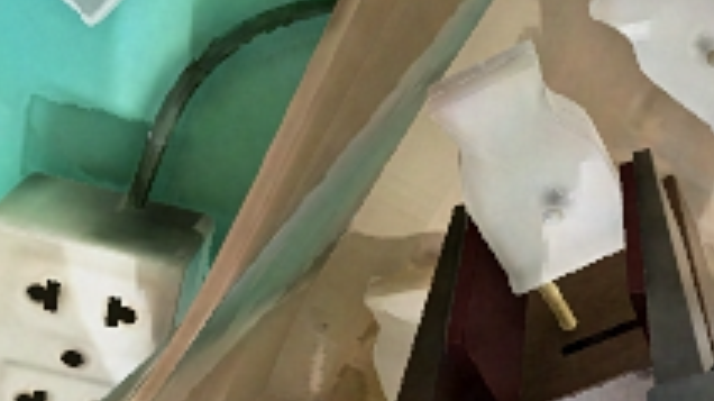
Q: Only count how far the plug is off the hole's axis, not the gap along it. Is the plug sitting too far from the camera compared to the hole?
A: Yes
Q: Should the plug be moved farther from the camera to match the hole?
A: No
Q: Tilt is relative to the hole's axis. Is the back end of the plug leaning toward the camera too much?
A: Yes
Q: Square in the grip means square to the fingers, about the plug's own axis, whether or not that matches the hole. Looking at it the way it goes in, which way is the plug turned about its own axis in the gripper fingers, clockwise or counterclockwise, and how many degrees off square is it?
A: 8° counterclockwise
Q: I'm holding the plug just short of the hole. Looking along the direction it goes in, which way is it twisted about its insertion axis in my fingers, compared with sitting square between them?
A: Counterclockwise
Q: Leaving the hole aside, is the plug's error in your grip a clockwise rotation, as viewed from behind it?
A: No
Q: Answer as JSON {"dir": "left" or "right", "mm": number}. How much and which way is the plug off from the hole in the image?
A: {"dir": "right", "mm": 2.5}
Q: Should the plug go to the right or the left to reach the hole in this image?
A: The left
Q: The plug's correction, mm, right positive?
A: -2.5 mm
